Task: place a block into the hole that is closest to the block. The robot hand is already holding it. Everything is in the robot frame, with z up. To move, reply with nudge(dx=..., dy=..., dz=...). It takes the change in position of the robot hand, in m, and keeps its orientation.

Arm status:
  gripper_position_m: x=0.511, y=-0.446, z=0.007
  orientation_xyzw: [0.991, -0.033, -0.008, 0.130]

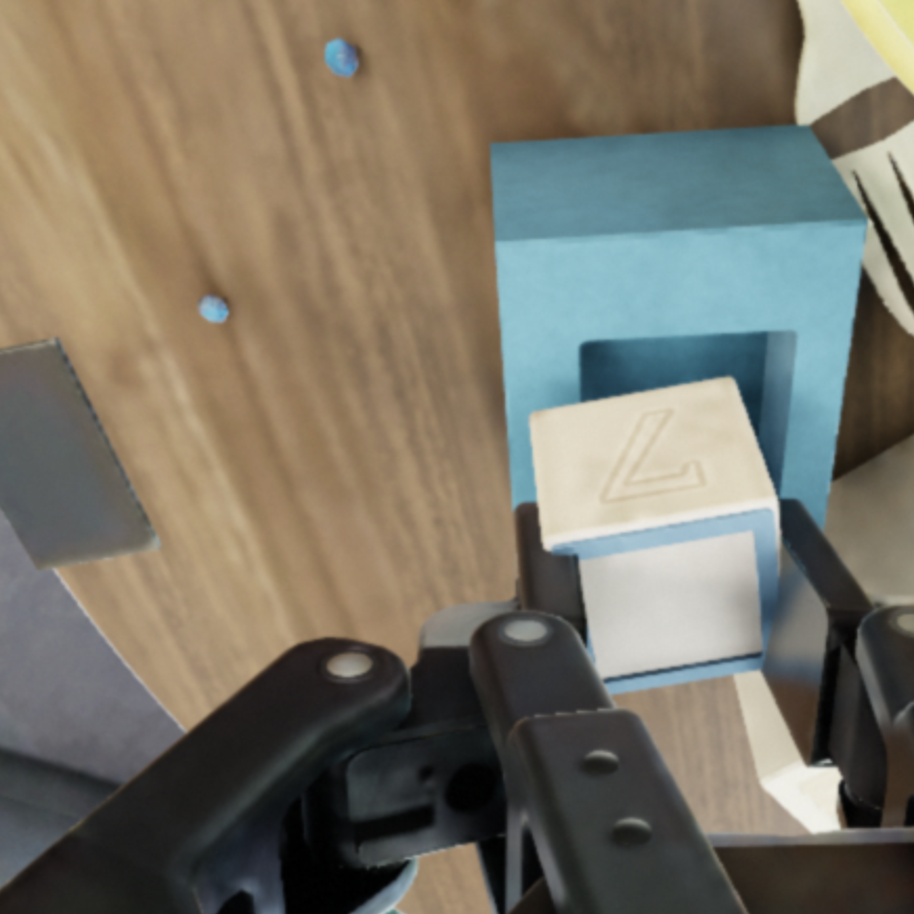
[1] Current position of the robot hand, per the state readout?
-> x=0.511, y=-0.446, z=0.007
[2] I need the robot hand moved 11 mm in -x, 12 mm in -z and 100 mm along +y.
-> nudge(dx=-0.011, dy=0.100, dz=-0.012)
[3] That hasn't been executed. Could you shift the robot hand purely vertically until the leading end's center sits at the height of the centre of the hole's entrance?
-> nudge(dx=0.000, dy=0.000, dz=-0.013)
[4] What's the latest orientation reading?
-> [0.991, -0.033, -0.008, 0.130]
